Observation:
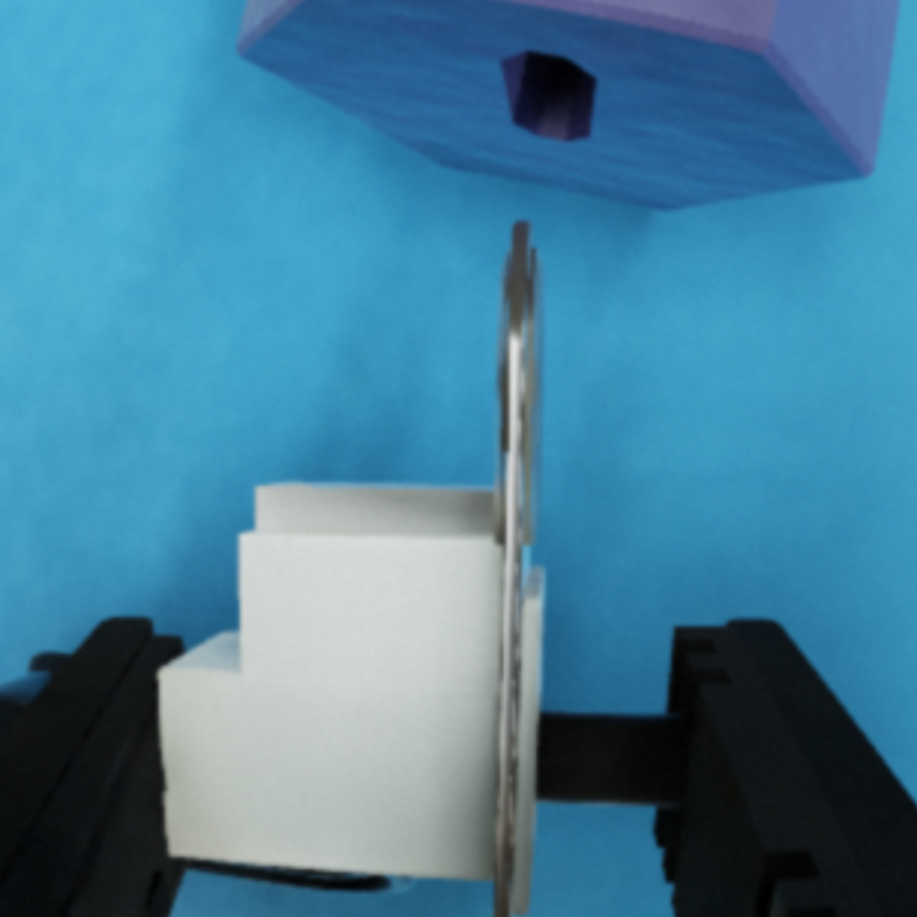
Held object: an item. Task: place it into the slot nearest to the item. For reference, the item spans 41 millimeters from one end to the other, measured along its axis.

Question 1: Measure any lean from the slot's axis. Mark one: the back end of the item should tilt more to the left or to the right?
left
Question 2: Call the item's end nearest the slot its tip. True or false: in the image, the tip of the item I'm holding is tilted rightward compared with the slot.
False
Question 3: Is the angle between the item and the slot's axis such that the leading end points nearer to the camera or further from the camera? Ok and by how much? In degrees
further, 3.8°
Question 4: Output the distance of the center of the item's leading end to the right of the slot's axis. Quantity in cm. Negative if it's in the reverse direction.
0.00
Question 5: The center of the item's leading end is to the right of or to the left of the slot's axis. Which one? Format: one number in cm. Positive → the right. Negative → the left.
0.00
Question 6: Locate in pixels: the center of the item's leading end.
(524,224)
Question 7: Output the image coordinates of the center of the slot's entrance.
(549,102)
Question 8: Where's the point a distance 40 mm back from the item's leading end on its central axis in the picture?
(509,867)
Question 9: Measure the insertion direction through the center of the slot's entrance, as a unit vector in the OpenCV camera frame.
[0.20, -0.96, -0.19]
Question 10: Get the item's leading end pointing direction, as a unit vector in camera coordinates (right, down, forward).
[0.02, -0.99, -0.12]
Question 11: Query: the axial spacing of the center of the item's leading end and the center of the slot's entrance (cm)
0.78 cm
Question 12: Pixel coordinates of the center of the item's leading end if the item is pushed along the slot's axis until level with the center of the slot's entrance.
(549,103)
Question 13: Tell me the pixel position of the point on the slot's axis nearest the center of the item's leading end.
(524,224)
